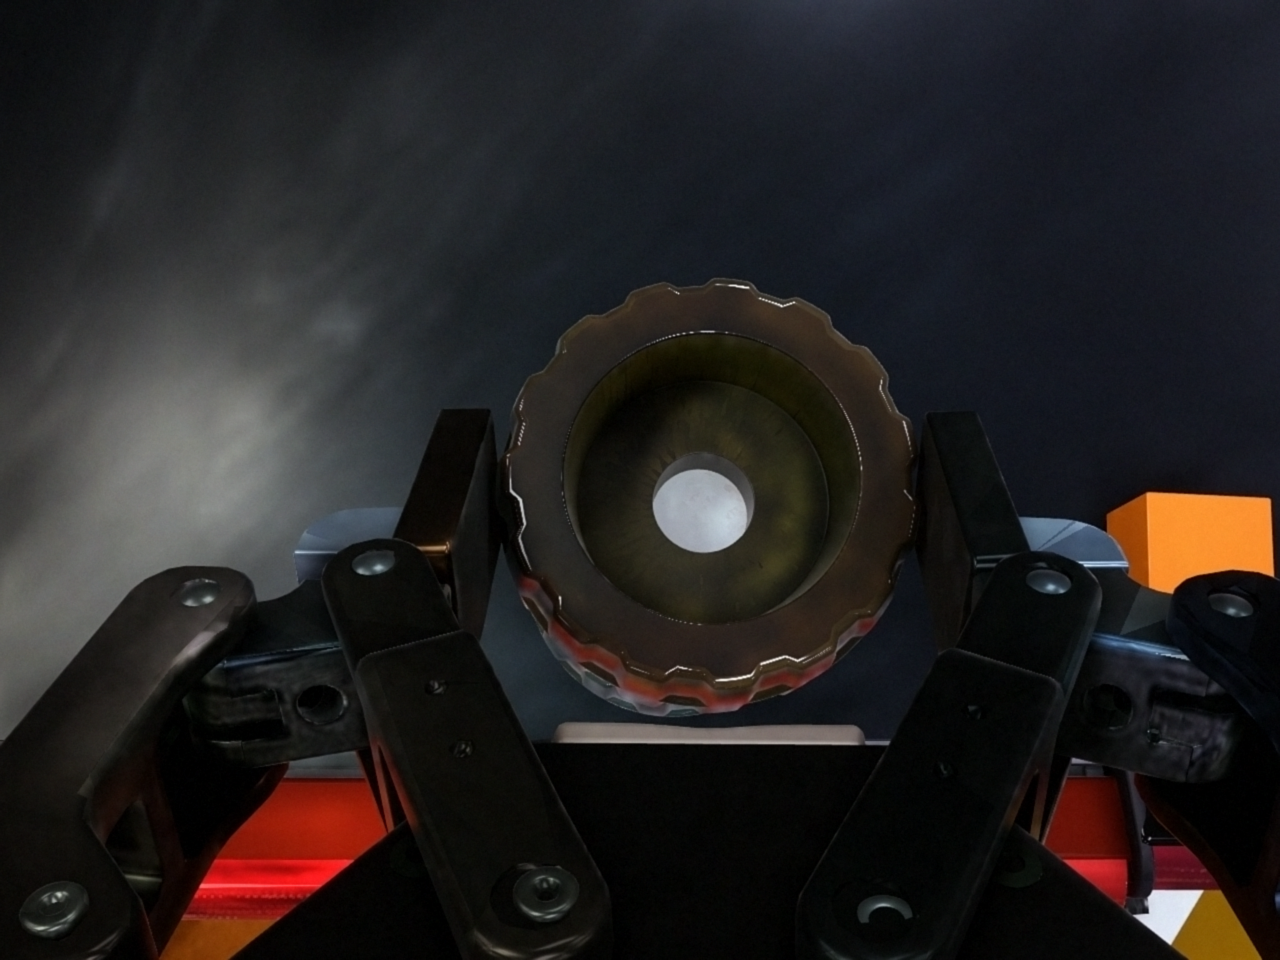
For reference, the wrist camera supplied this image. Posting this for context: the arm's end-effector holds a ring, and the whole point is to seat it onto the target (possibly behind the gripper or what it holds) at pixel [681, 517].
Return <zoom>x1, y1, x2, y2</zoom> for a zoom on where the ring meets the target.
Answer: <zoom>210, 310, 830, 930</zoom>
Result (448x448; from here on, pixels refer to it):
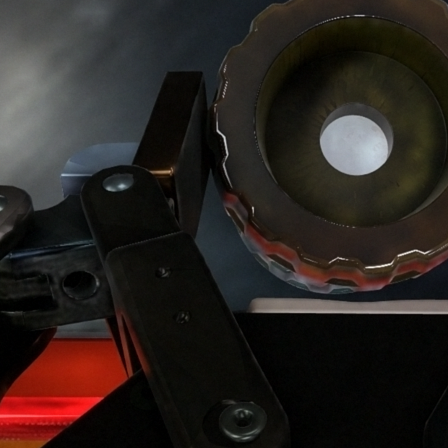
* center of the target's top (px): (340, 150)
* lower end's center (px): (353, 149)
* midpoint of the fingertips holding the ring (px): (364, 103)
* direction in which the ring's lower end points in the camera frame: [-0.01, 0.21, 0.98]
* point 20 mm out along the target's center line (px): (345, 134)
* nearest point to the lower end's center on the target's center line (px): (341, 145)
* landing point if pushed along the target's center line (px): (351, 153)
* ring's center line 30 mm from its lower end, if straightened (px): (363, 125)

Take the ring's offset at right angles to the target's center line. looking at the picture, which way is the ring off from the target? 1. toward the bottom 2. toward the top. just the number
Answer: 1

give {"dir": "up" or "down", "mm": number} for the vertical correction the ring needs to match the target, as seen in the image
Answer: {"dir": "up", "mm": 1}

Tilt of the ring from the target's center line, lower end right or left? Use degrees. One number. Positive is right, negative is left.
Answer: 0

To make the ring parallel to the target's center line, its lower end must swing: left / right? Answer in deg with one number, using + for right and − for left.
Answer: 0

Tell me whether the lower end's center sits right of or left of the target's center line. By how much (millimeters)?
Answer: right, 2 mm

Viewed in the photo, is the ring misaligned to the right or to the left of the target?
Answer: Right

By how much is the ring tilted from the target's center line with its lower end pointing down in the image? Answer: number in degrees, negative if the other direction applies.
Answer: 2

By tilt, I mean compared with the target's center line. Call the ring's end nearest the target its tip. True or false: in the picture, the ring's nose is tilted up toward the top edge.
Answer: False
